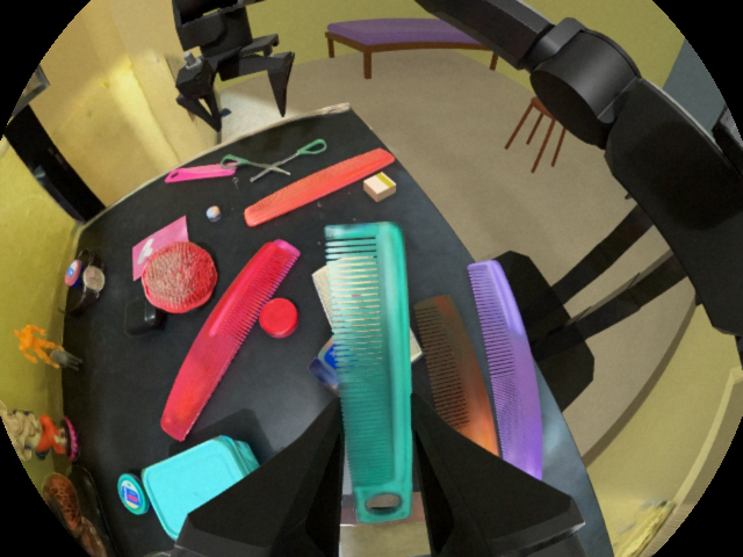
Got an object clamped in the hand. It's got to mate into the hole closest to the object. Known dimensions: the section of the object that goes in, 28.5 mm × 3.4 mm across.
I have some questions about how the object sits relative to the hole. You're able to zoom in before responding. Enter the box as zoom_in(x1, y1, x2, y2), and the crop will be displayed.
zoom_in(210, 237, 530, 557)
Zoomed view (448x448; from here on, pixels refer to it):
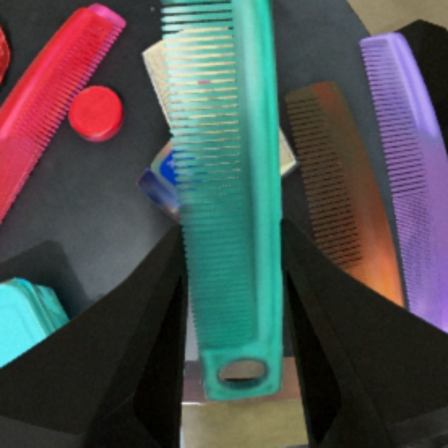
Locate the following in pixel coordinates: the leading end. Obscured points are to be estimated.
(244, 395)
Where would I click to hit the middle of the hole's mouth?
(234, 381)
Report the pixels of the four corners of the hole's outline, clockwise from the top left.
(199, 378), (267, 376), (268, 382), (199, 384)
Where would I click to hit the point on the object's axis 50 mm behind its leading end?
(236, 305)
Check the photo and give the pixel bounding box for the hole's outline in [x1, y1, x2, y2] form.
[199, 376, 268, 384]
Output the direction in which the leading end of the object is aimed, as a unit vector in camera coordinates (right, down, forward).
[0.07, 1.00, 0.05]
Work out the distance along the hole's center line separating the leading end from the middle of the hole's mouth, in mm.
10.0 mm
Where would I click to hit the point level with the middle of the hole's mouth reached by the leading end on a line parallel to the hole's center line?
(244, 411)
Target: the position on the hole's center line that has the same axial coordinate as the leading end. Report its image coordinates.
(233, 365)
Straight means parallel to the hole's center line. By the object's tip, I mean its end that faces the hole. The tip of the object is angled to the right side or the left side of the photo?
It is angled to the right side.
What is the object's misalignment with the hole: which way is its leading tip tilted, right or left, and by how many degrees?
Right, 3 degrees
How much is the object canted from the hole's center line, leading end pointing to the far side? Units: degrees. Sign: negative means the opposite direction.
10
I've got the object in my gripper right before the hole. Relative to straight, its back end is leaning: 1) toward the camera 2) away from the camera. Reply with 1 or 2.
1
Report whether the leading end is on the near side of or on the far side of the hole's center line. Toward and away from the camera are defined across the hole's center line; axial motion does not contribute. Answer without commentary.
Near side
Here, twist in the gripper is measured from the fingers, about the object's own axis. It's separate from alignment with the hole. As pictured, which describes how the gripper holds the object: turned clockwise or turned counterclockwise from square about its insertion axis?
It's held turned counterclockwise from square.
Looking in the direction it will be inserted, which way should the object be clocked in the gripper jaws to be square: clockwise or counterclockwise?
Clockwise
